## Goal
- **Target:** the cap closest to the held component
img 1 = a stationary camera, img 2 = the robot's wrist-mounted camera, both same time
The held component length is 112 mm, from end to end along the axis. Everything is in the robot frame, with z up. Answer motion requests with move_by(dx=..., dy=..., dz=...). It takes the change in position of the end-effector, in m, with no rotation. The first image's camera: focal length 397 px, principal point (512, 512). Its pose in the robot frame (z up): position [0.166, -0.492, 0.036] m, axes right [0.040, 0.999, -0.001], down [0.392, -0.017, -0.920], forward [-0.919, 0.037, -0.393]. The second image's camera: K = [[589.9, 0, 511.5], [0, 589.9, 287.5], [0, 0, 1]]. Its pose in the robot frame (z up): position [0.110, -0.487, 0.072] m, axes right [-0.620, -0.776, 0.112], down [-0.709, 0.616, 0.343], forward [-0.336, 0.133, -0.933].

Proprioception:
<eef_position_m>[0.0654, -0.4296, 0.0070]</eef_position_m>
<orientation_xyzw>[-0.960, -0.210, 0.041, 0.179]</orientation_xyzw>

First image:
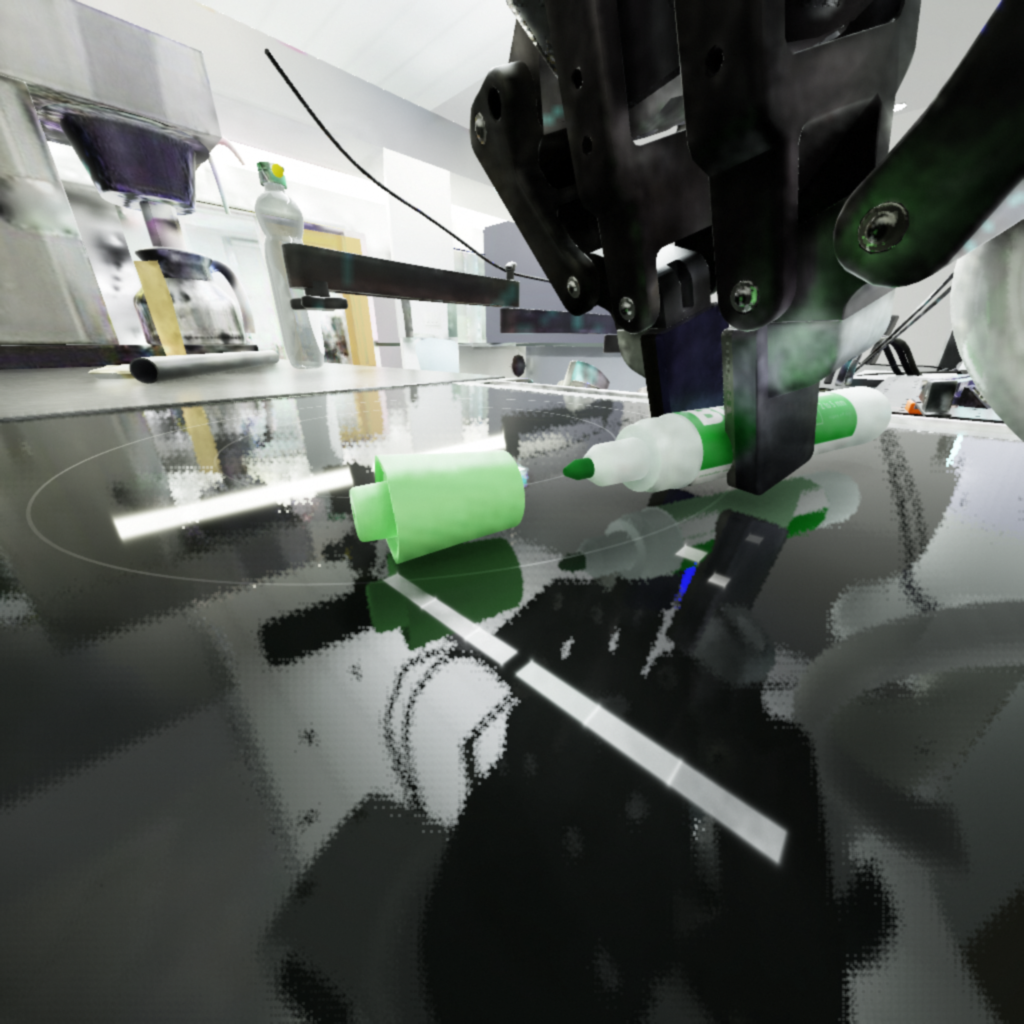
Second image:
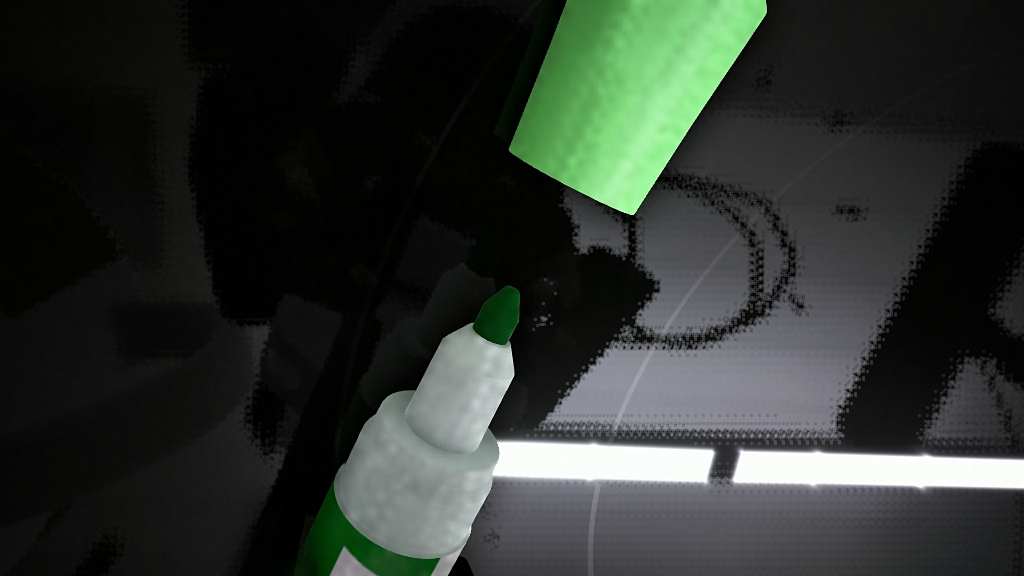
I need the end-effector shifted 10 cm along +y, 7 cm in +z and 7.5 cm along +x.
move_by(dx=0.0750, dy=0.1000, dz=0.0700)

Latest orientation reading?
[-0.960, -0.210, 0.041, 0.179]
